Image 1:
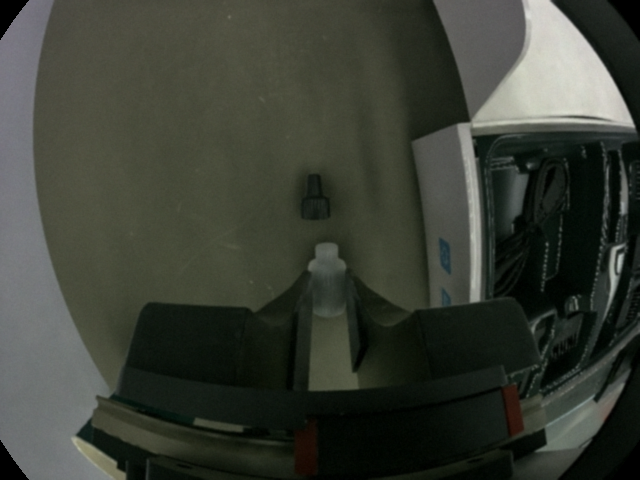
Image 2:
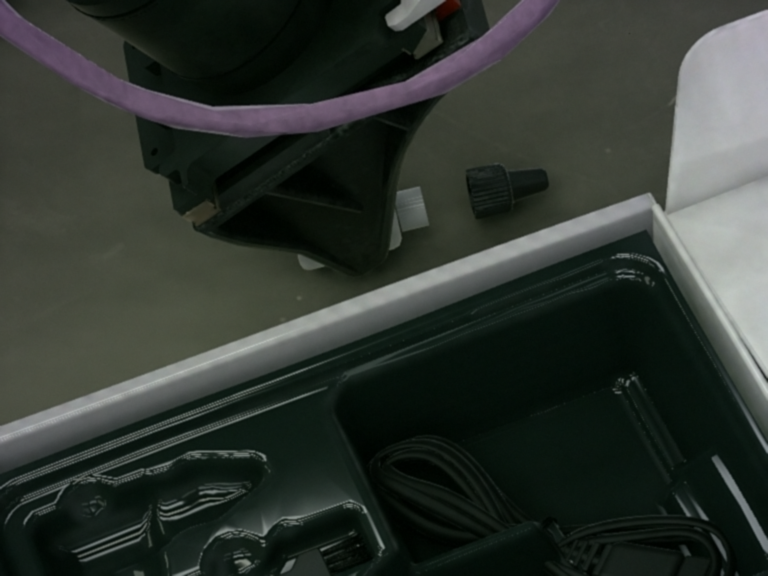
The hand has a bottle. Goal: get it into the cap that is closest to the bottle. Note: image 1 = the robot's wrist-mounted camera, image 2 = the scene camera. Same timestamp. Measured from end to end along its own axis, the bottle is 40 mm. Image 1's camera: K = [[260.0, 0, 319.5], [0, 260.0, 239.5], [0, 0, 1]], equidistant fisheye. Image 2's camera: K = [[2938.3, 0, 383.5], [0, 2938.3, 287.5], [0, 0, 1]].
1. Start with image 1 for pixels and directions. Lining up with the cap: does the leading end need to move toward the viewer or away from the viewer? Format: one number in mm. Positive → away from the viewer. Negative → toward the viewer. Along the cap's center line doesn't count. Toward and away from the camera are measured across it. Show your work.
Image 1: leading end at (326, 246), cap at (315, 217)
Image 2: leading end at (424, 205), cap at (470, 194)
Let g be the gap along the axis, d the offset away from image 1's camera, and s the offset to the right in image 1
s ≈ 5.1 mm
In image 1 it looks 15.7 mm out along the axis: 0.98 g - 0.18 d = 15.7
In image 2 it looks 0.5 mm across the axis (down is positive): 0.6 d + 0.8 s = 0.5
Solving: g = 14.9 mm, d = -6.0 mm
=> 6.0
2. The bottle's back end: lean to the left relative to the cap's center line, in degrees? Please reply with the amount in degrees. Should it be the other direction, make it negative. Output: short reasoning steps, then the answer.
Leading end at (326, 246)
30 mm back along its center line: (327, 294)
If it were straight, that would be at (328, 296)
The difference has a component of 0.4 px to the left
At about 1.73 px/mm, that's 0.4 / 1.73 = 0.2 mm
Its back end leans asin(0.2 / 30) = 0° that way
=> 0
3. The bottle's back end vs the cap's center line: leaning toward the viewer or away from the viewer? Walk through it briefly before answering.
Leading end at (326, 246)
30 mm back along its center line: (327, 294)
If it were straight, that would be at (328, 296)
The difference has a component of 1.7 px away from the viewer
At about 0.8 px/mm, that's 1.7 / 0.8 = 2.1 mm
Its back end leans asin(2.1 / 30) = 4° that way, so its leading end points toward the viewer
=> Away
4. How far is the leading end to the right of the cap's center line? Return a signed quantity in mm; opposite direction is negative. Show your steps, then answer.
Leading end at (326, 246), cap at (315, 217)
Gap along the axis ≈ 14.8 mm
Pushed straight in, it lands at (325, 219)
Its miss has a component of 9.6 px to the right
Scale that way ≈ 1.88 px/mm
Offset = 9.6 / 1.88 = 5.1 mm
=> 5.1
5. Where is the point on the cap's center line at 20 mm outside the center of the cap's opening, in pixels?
(317, 252)
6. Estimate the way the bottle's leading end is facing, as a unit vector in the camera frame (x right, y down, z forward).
[-0.03, -0.94, -0.33]
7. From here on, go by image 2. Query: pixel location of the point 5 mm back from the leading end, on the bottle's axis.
(408, 209)
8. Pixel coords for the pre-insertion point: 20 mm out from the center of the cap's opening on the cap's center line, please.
(405, 207)
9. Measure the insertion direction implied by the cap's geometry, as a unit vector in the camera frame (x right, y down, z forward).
[0.98, -0.20, 0.05]
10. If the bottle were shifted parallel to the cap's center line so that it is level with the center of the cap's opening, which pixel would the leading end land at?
(472, 195)
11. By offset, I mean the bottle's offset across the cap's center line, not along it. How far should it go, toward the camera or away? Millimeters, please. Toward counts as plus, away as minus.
-7.8 mm
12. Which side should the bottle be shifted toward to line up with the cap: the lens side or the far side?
the far side
